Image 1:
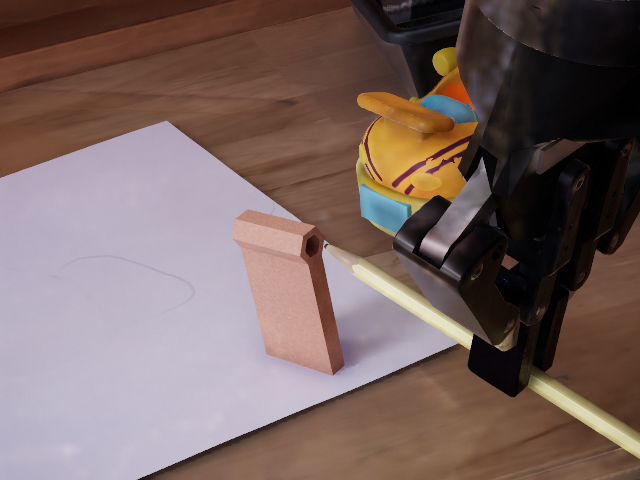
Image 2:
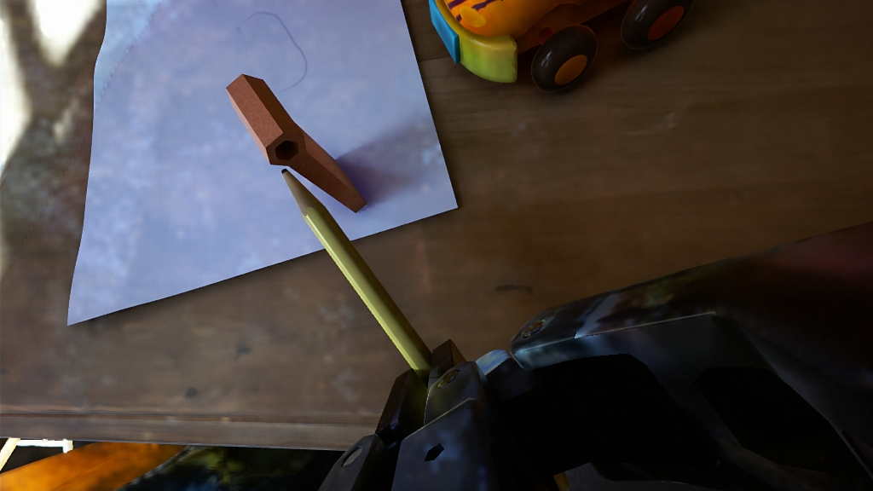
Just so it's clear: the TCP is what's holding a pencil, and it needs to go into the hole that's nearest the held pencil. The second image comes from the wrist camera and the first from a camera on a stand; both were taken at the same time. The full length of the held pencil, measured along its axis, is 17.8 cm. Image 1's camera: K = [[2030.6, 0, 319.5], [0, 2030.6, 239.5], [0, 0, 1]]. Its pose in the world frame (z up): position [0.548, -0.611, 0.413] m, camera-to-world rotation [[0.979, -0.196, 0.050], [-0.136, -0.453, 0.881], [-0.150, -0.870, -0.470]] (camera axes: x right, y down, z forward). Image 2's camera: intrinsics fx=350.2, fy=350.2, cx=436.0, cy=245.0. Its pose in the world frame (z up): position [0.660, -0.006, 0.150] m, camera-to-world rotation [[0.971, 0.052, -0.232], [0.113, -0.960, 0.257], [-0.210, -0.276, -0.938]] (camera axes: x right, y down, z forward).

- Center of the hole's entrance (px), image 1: [312, 246]
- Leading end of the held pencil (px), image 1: [324, 245]
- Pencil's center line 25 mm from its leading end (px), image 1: [377, 278]
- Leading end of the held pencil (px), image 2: [283, 169]
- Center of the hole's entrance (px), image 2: [287, 150]
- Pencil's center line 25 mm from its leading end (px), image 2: [329, 232]
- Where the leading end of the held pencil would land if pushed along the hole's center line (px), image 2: [270, 150]
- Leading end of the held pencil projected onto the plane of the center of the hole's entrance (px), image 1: [304, 240]
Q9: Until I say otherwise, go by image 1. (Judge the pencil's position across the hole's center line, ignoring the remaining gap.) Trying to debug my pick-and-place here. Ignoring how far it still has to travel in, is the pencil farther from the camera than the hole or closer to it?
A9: Closer
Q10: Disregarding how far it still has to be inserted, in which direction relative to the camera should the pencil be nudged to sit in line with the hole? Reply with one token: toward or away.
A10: away
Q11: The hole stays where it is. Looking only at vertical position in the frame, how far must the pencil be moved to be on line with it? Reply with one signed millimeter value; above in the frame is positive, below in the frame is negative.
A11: -1.5 mm
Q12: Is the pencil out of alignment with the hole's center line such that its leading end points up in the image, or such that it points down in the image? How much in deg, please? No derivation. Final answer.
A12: 16° up
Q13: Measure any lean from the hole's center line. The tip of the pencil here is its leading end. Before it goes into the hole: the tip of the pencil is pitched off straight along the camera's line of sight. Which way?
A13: Toward the lens
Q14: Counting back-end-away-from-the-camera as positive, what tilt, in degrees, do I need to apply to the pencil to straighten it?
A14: -10 degrees
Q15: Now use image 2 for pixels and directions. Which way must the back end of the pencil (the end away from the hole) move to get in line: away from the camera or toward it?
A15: Toward it
